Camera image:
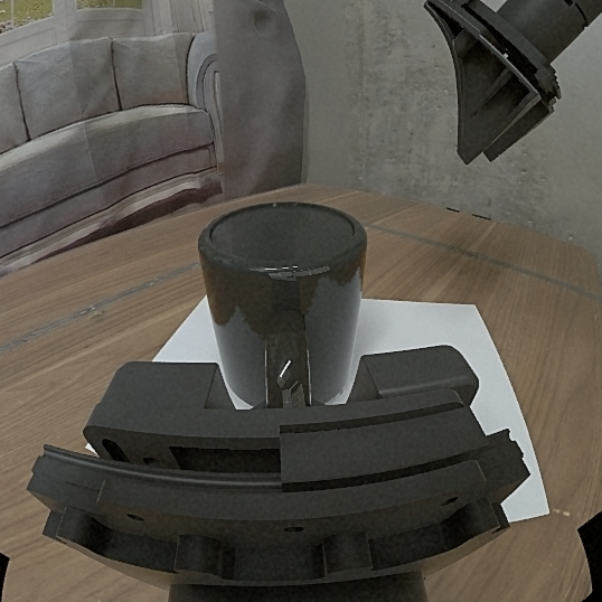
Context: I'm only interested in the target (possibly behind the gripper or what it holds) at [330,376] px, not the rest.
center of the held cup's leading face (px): (287, 362)
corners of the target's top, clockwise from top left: (213, 286), (475, 305), (549, 514), (84, 447)
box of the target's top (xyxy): [84, 286, 549, 514]
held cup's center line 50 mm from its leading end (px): (285, 307)
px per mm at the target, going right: 1.4
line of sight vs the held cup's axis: 42 degrees
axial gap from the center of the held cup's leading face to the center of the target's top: 5.7 mm
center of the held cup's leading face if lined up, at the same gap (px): (330, 370)
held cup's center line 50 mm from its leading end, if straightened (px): (283, 304)
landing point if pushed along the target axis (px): (287, 367)
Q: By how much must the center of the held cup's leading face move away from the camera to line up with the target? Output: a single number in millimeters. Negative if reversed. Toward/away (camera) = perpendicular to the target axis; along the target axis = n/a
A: -9.0
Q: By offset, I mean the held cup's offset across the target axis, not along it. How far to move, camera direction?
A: 9.0 mm toward the camera.
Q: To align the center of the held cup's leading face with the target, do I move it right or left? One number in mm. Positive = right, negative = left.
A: 30.9
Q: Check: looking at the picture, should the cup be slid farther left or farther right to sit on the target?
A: Farther right
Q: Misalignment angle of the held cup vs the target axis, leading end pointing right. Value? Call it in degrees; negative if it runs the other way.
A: -1
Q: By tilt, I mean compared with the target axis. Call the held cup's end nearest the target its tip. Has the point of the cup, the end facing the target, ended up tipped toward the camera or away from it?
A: Away from it
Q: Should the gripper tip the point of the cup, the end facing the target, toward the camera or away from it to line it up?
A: Toward the camera
